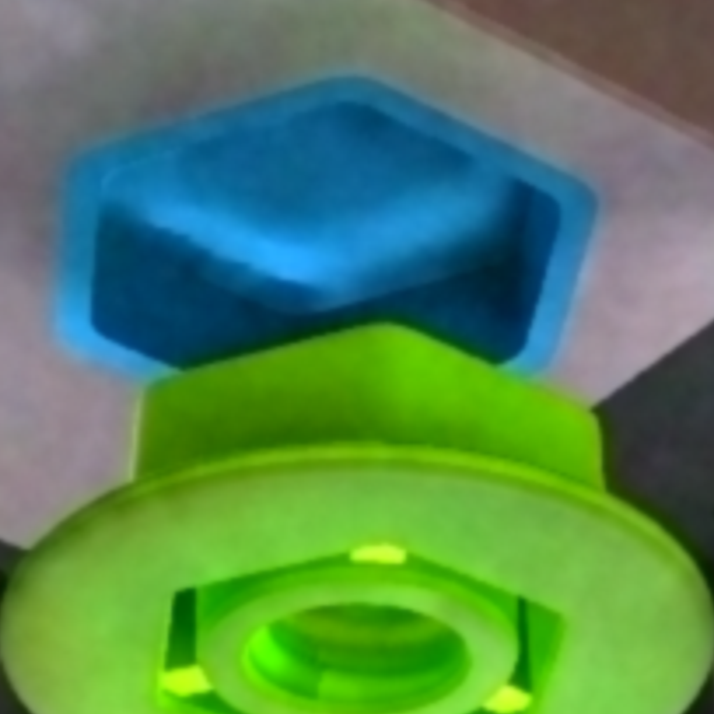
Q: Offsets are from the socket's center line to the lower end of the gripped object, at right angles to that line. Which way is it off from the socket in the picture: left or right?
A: Right

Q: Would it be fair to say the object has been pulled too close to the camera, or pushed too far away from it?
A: pushed

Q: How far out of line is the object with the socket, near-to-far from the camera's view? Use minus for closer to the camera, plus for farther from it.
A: +2.7 mm

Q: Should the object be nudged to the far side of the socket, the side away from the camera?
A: No
